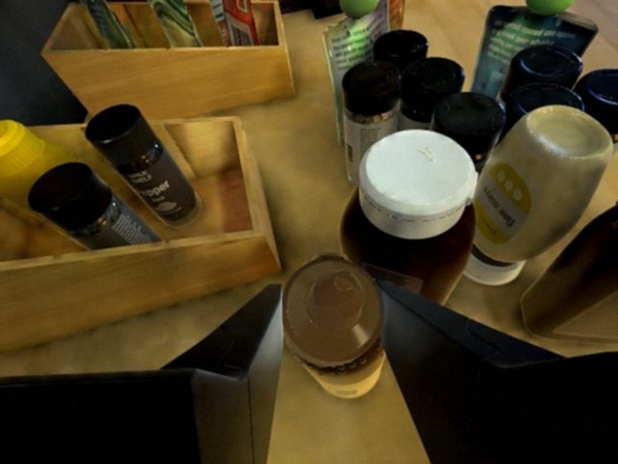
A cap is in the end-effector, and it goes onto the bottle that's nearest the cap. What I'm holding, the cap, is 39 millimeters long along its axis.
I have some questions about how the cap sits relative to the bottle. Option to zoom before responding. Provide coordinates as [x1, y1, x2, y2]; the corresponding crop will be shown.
[150, 164, 450, 464]
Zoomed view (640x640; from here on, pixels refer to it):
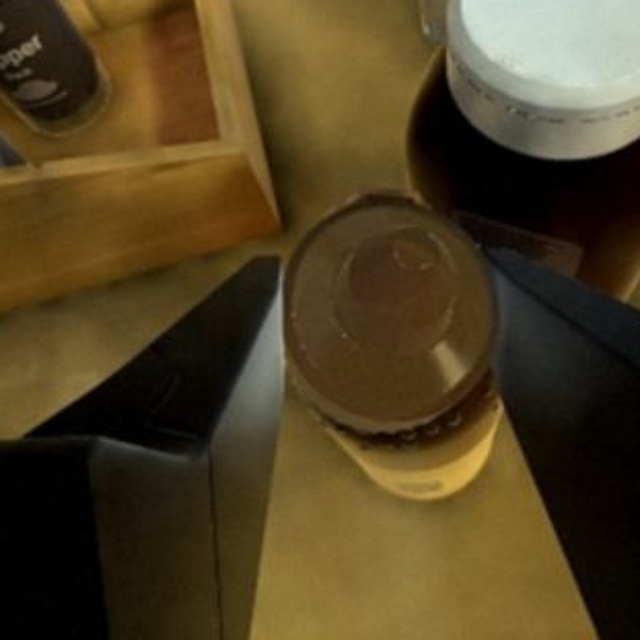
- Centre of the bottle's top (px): (380, 247)
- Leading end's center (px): (379, 327)
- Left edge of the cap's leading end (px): (281, 349)
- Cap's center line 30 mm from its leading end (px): (404, 271)
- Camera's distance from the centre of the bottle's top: 12.7 cm
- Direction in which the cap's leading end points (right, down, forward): [-0.05, 0.44, 0.90]
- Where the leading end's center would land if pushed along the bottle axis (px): (383, 341)

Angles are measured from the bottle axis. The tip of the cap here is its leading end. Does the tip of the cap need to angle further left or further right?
Further right

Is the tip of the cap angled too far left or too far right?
Too far left

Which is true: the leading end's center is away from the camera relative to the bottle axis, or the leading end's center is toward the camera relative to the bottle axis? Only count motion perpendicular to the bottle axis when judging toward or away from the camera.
Toward

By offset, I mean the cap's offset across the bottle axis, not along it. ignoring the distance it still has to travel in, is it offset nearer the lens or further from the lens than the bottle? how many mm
nearer the lens, 16.2 mm

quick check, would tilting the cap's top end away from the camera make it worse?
no
